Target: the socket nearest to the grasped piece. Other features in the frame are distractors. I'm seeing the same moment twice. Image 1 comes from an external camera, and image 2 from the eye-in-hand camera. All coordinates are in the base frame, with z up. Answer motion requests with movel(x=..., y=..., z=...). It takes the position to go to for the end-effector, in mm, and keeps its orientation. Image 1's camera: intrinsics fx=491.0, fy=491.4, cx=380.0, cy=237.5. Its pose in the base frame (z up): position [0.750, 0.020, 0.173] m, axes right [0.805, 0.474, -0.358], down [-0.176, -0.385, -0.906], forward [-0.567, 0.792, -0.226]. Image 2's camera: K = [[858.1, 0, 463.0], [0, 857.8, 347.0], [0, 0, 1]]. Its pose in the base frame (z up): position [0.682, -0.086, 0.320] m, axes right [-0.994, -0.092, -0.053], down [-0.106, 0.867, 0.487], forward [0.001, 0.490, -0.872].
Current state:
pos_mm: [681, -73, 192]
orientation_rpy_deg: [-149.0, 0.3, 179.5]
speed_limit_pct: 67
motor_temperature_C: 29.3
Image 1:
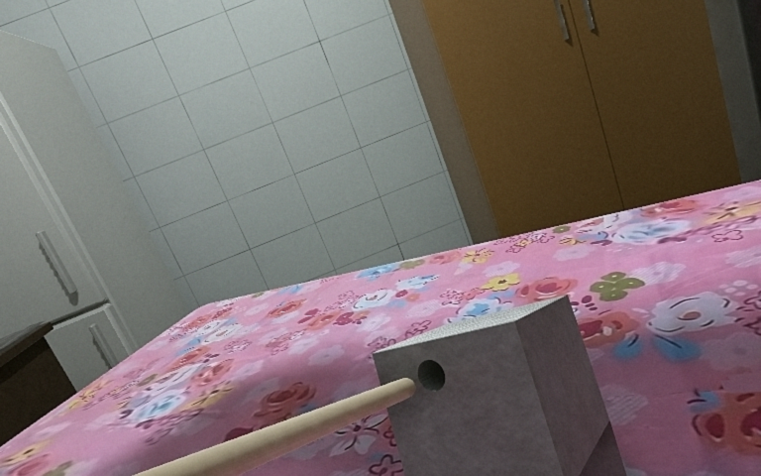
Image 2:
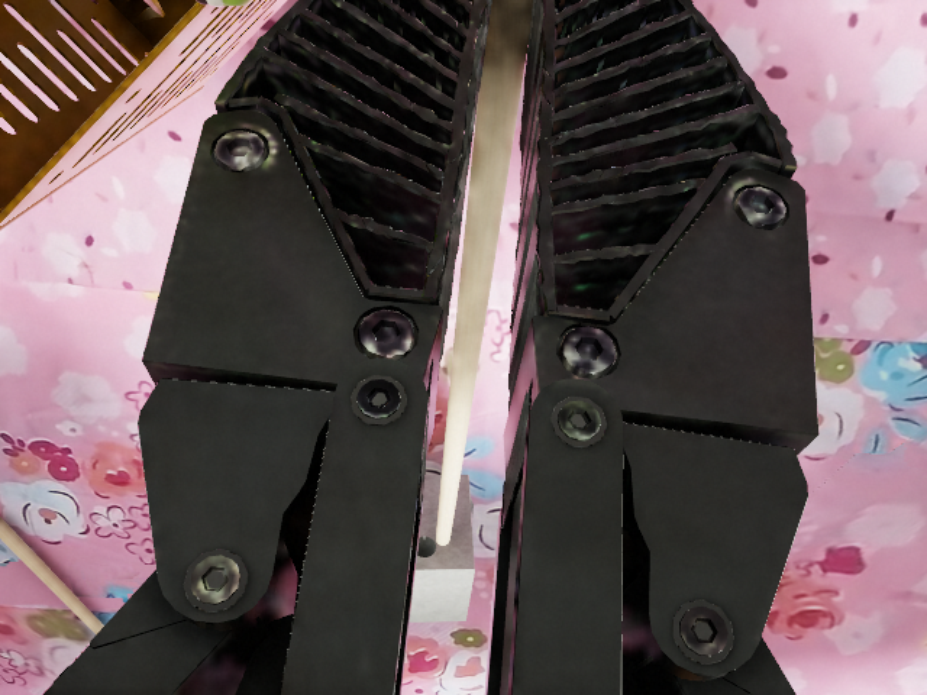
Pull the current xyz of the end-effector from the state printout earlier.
[681, -73, 192]
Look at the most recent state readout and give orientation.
[-149.0, 0.3, 179.5]
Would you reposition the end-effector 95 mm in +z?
movel(x=681, y=-73, z=287)
